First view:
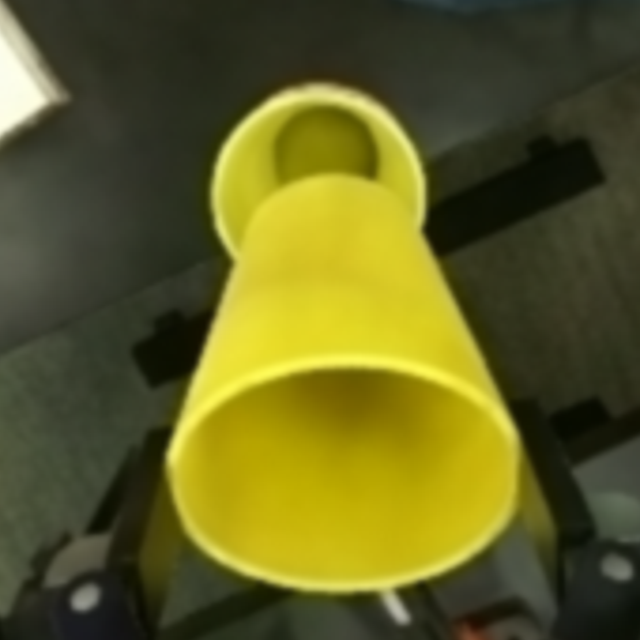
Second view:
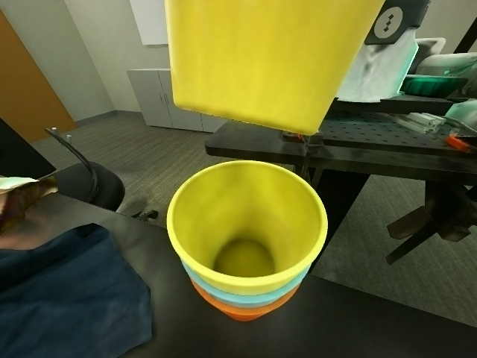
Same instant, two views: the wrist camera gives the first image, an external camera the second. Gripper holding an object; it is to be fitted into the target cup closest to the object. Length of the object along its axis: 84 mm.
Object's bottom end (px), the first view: (332, 245)
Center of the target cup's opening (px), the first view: (317, 199)
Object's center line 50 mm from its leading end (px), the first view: (339, 367)
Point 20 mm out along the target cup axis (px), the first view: (315, 213)
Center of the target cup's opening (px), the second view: (245, 198)
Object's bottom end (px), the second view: (245, 122)
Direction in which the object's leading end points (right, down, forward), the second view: [-0.19, 0.92, 0.34]
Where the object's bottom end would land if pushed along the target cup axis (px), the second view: (244, 188)
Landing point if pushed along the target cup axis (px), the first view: (334, 214)
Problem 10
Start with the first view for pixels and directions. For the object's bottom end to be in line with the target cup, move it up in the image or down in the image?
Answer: Up
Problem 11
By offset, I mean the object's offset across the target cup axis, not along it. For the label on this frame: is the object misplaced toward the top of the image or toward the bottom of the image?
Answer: Bottom
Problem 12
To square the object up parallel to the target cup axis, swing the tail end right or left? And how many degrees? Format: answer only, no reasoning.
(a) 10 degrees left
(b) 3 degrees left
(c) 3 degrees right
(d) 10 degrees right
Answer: b
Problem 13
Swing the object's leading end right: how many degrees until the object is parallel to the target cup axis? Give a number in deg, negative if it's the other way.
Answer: 3
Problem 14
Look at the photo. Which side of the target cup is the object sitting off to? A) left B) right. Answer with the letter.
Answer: B
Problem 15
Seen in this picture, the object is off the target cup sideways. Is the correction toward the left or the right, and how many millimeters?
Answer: Toward the left, 6 mm
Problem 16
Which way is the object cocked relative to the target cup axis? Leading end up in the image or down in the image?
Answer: Up
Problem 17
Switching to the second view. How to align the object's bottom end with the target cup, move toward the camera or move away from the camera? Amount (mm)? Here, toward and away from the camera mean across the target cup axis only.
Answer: Toward, 8 mm
